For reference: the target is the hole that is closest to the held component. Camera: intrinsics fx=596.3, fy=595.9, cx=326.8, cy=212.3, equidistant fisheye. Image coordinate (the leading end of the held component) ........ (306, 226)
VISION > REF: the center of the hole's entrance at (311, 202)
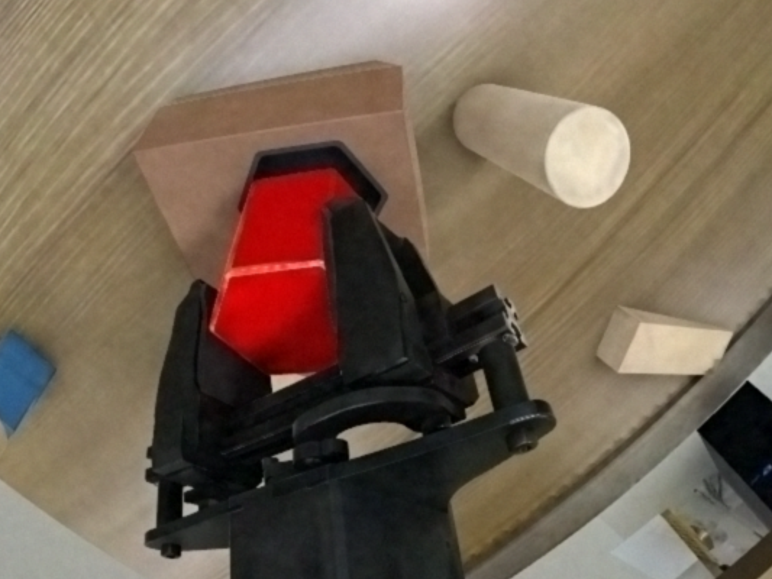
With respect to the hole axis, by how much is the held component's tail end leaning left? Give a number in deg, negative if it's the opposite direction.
-1
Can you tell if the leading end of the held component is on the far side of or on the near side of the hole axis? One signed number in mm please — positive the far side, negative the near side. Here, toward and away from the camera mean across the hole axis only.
-2.3
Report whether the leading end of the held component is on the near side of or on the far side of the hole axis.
Near side
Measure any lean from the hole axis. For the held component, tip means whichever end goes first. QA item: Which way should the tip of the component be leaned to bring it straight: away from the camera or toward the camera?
The tip should be leaned 5° toward the camera.
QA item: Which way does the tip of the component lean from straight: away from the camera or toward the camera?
The tip leans 5° away from the camera.
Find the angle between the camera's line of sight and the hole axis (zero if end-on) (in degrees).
39°
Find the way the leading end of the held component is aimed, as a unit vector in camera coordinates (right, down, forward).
[0.07, -0.57, 0.82]
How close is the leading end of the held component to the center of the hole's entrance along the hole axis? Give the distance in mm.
14.2 mm
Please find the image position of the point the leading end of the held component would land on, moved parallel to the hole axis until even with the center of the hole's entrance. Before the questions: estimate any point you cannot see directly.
(312, 196)
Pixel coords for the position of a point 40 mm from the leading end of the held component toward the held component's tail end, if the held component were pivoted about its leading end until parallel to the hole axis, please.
(286, 334)
